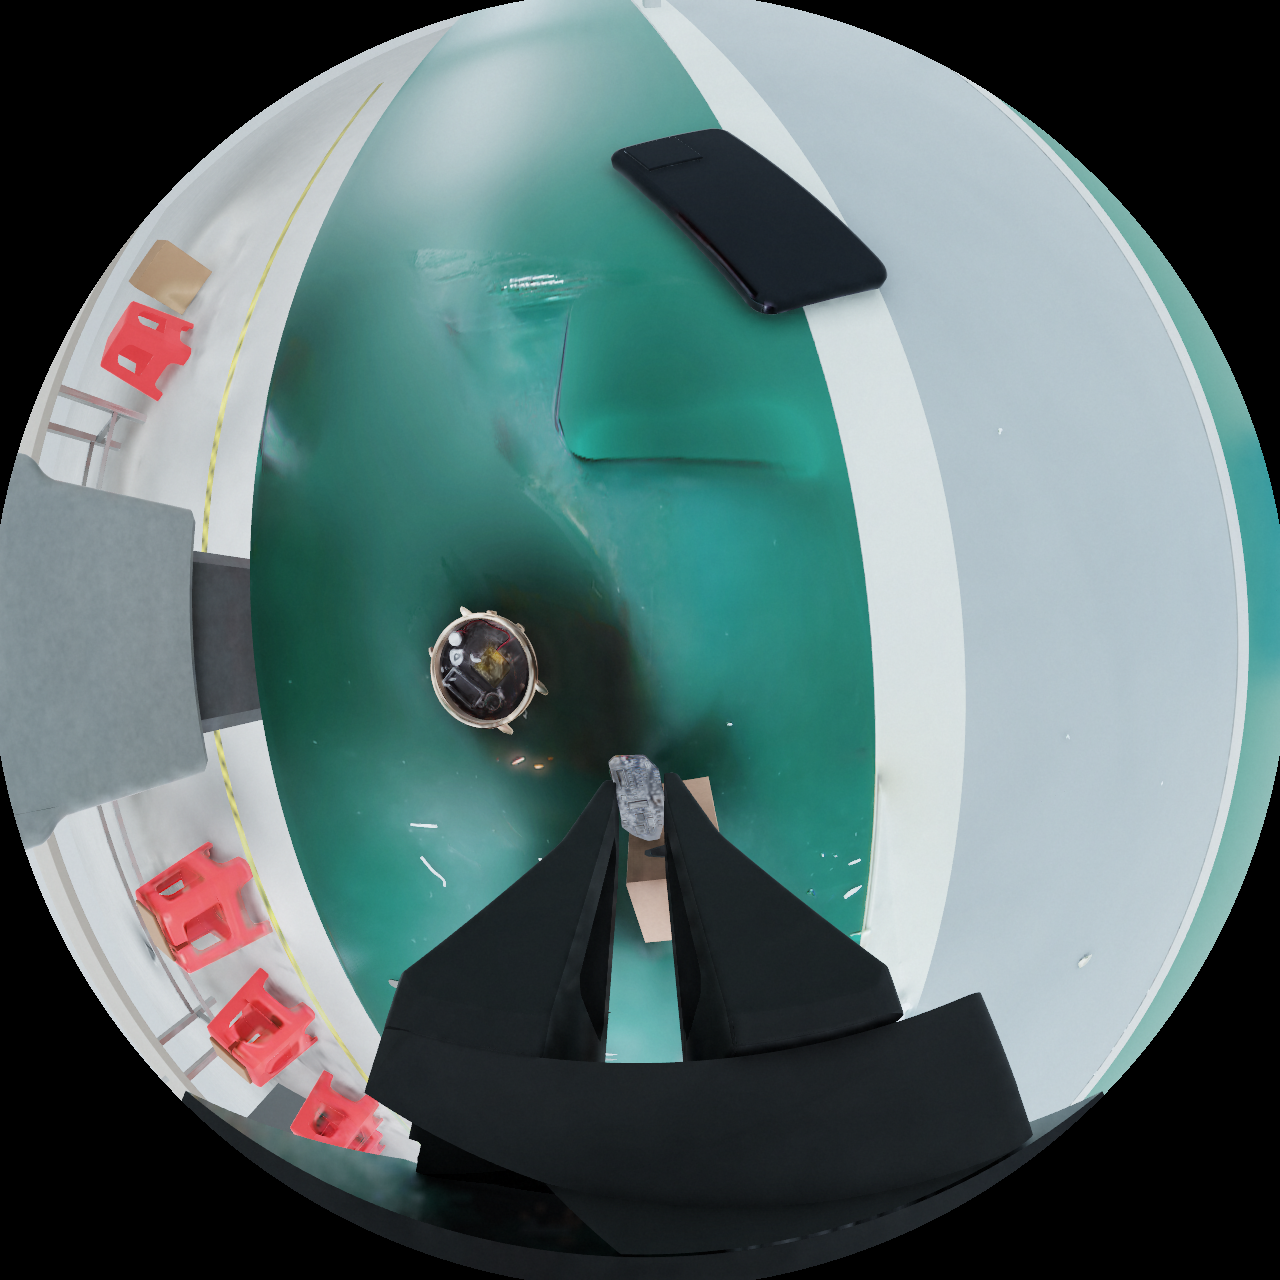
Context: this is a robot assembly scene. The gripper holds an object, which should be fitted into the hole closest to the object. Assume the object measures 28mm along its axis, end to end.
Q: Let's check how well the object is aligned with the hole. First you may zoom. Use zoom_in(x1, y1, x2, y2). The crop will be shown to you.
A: zoom_in(520, 700, 710, 890)
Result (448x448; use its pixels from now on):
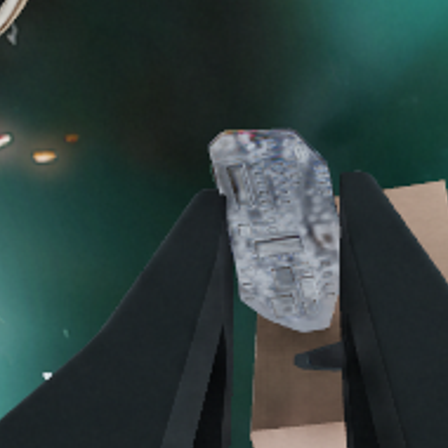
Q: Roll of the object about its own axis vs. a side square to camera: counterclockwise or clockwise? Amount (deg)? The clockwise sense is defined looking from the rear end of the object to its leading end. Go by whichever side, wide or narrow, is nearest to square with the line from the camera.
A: 10 degrees clockwise
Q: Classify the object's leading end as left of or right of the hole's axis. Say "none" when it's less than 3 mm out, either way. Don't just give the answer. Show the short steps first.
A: Leading end at (309, 329), hole at (370, 352)
Gap along the axis ≈ 4.5 mm
Pushed straight in, it lands at (316, 356)
Its miss has a component of 53.2 px left
Scale that way ≈ 8.67 px/mm
Offset = 53.2 / 8.67 = 6.1 mm
=> Left
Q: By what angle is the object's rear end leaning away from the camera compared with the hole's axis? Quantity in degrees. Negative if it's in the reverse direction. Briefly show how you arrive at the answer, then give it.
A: Leading end at (309, 329)
20 mm back along its center line: (273, 193)
If it were straight, that would be at (277, 193)
The difference has a component of 0.9 px away from the camera
At about 5.5 px/mm, that's 0.9 / 5.5 = 0.2 mm
Its rear end leans asin(0.2 / 20) = 1° that way, so its leading end points toward the camera
=> +1
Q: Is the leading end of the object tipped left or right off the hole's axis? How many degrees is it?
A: 1 degree right
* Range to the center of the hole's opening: 12.6 cm
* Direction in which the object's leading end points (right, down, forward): [0.20, 0.93, 0.30]
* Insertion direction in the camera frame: [0.18, 0.94, 0.30]
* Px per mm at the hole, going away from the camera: 5.9
